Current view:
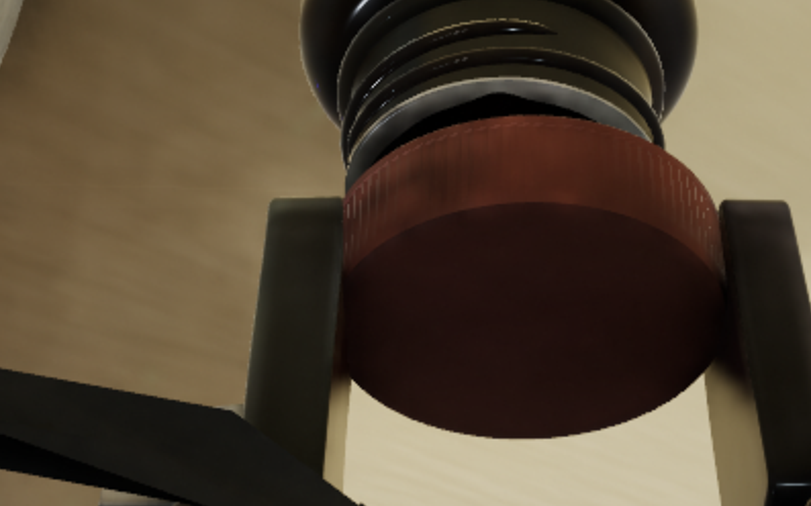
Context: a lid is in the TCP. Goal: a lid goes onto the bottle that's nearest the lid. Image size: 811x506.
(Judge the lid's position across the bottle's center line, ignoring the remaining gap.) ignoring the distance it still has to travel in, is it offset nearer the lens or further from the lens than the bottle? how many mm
nearer the lens, 2 mm

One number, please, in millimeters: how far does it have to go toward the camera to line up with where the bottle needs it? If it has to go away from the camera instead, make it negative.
-2 mm

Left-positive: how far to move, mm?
2 mm

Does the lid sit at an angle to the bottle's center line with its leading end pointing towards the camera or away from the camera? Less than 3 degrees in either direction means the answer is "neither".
neither

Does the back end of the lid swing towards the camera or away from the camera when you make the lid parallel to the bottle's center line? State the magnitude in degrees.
0 degrees

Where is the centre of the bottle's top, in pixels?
[504, 195]

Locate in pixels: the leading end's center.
[526, 250]

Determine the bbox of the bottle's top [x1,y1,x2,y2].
[345, 83, 660, 292]

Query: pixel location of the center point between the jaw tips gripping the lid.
[525, 258]

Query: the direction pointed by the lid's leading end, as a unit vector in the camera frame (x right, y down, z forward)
[-0.03, -0.77, 0.64]

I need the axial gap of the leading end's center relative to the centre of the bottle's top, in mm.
9

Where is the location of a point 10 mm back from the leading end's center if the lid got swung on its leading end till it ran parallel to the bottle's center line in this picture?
[529, 327]

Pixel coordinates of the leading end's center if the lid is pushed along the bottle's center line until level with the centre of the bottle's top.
[523, 185]

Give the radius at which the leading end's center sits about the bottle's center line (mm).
3
